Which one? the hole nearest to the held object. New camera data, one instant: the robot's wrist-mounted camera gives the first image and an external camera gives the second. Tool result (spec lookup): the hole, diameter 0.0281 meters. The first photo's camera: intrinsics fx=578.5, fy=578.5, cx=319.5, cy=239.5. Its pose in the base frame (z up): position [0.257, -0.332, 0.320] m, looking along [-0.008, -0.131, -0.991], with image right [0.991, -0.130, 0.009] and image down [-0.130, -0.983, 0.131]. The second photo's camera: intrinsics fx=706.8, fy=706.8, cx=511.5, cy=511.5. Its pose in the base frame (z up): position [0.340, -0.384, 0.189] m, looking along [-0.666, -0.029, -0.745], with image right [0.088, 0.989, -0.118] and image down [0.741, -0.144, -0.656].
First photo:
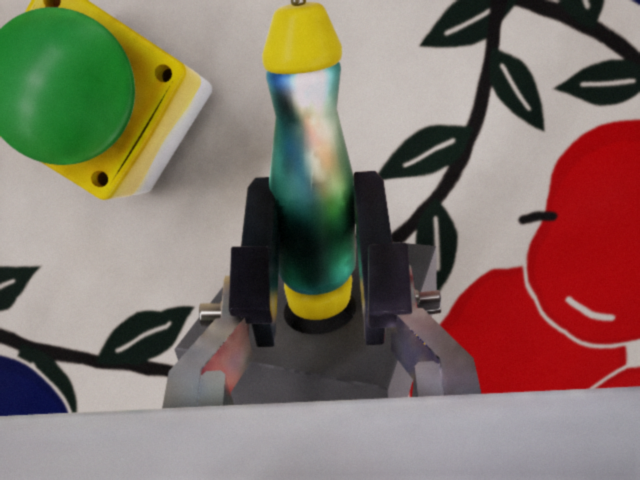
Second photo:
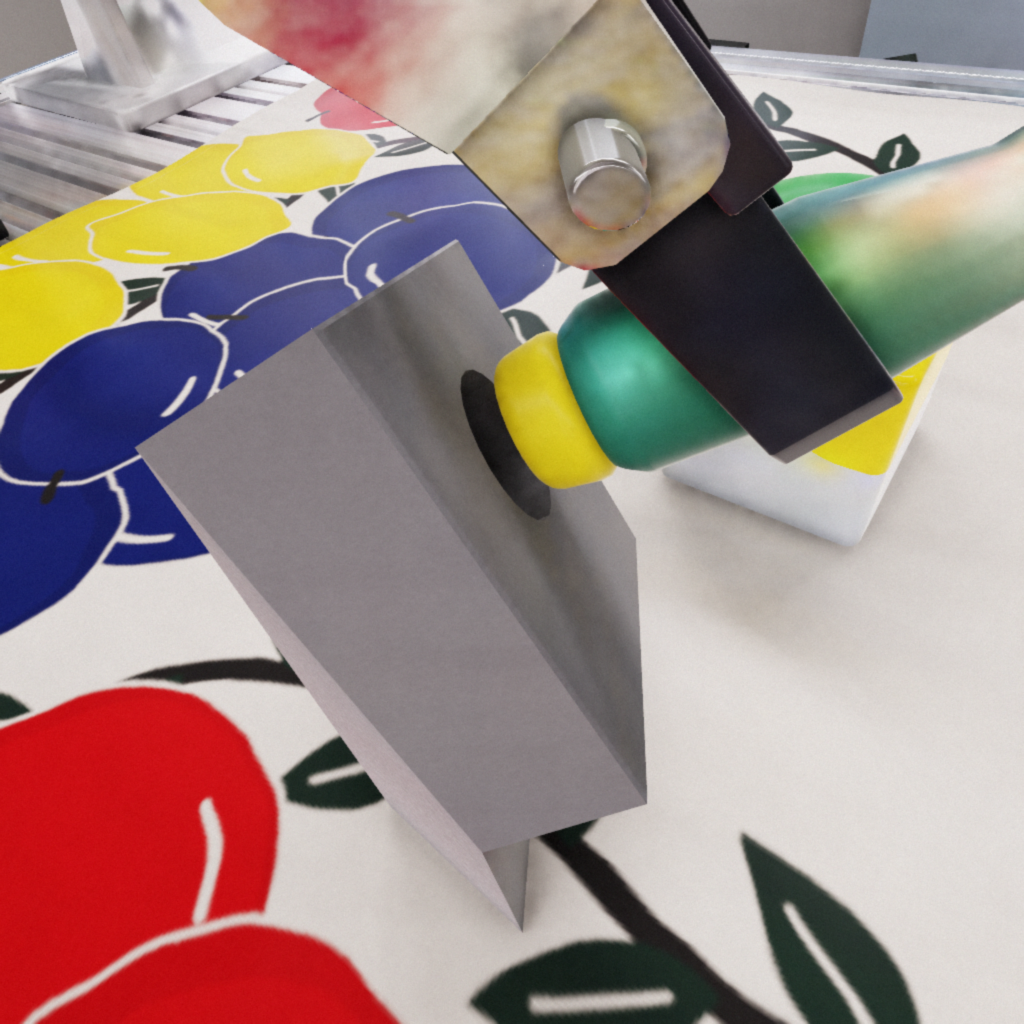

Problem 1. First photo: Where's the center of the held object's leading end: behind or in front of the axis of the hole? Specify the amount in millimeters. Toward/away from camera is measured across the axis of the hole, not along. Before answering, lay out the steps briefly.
The first photo: leading end at (319, 303), hole at (319, 308)
The second photo: leading end at (523, 428), hole at (508, 444)
Let g be the gap along the axis, d the offset away from the first photo's camera, and s the offset to the right in the first photo
s ≈ 0.2 mm
In the first photo it looks 1.9 mm out along the axis: 0.77 g + 0.64 d = 1.9
In the second photo it looks -1.2 mm across the axis (down is positive): 0.75 d + 0.66 s = -1.2
Solving: g = 3.9 mm, d = -1.8 mm
Answer: 1.8 mm in front
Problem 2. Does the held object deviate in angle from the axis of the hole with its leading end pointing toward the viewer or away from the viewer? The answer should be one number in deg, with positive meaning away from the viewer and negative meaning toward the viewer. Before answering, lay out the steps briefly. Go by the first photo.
Leading end at (319, 303)
50 mm back along its center line: (303, 180)
If it were straight, that would be at (302, 184)
The difference has a component of 3.7 px away from the viewer
At about 1.39 px/mm, that's 3.7 / 1.39 = 2.7 mm
Its tail end leans asin(2.7 / 50) = 3° that way, so its leading end points toward the viewer
Answer: -3
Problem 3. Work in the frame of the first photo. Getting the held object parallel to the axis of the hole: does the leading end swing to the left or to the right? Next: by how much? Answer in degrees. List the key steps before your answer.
Leading end at (319, 303)
50 mm back along its center line: (303, 180)
If it were straight, that would be at (302, 184)
The difference has a component of 2.0 px to the right
At about 3.07 px/mm, that's 2.0 / 3.07 = 0.7 mm
Its tail end leans asin(0.7 / 50) = 1° that way, so its leading end points to the left
Answer: 1° right
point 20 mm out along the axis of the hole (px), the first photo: (313, 265)
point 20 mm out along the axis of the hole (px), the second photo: (614, 388)
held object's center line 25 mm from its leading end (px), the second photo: (665, 362)
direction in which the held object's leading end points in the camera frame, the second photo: [-0.87, 0.37, 0.32]
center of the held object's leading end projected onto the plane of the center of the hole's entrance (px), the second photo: (503, 439)
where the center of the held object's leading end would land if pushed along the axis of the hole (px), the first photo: (321, 311)
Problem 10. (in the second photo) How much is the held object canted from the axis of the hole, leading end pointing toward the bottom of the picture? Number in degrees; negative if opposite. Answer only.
-3
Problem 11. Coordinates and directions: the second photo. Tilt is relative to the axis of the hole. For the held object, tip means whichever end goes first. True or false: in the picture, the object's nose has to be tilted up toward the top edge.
False
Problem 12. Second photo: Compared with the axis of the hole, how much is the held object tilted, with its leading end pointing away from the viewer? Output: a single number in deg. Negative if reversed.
-1
